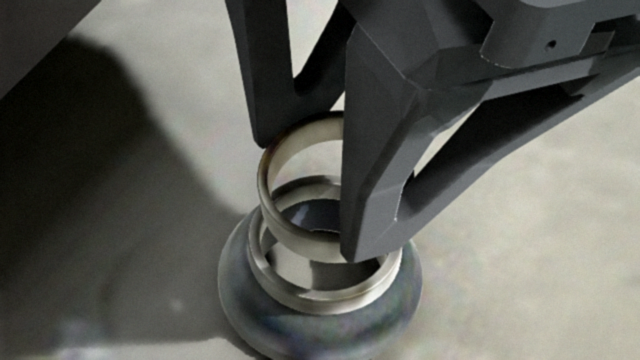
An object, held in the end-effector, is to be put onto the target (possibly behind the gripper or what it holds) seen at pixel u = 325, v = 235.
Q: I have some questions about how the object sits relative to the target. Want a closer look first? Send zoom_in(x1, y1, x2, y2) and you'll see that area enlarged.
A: zoom_in(190, 60, 490, 360)
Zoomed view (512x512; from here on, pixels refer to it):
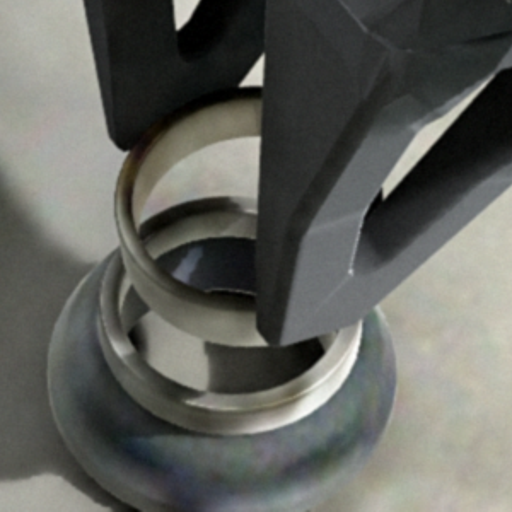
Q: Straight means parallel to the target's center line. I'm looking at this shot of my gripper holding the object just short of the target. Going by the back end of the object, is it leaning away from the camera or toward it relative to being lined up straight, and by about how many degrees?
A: Toward the camera, 5°
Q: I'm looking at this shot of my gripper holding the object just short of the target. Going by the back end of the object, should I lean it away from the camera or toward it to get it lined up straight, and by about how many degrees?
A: Away from the camera, 5°
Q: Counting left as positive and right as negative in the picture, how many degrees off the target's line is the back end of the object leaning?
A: 5°
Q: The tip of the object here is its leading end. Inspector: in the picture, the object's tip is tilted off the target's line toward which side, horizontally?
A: Right
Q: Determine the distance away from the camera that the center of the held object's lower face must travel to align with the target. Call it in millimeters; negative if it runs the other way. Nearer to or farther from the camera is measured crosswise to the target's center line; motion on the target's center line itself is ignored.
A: -1
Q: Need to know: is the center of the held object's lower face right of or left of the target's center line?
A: Right
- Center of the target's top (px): (230, 299)
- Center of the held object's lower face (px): (252, 232)
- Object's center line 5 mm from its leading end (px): (250, 212)
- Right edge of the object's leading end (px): (385, 232)
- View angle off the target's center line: 35°
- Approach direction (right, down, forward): [-0.02, 0.60, 0.80]
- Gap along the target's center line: 13 mm
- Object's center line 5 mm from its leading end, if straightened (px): (253, 209)
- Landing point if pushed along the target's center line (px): (249, 291)
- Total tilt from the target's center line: 7°
